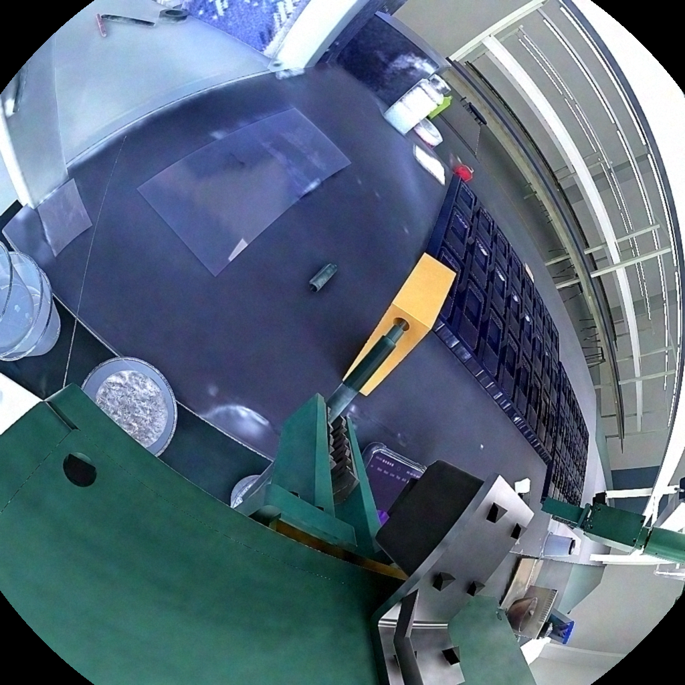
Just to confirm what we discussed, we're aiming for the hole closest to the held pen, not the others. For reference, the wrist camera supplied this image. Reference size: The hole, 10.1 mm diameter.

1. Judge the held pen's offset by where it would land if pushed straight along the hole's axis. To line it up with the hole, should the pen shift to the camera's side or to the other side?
the other side
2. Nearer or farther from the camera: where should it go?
farther
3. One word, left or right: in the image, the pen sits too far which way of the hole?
right
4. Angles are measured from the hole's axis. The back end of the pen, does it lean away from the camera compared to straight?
Yes
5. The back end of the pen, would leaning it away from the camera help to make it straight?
No
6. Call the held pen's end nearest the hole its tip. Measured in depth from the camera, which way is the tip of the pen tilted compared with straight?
Toward the camera
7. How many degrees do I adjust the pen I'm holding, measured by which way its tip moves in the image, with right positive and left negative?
-8°
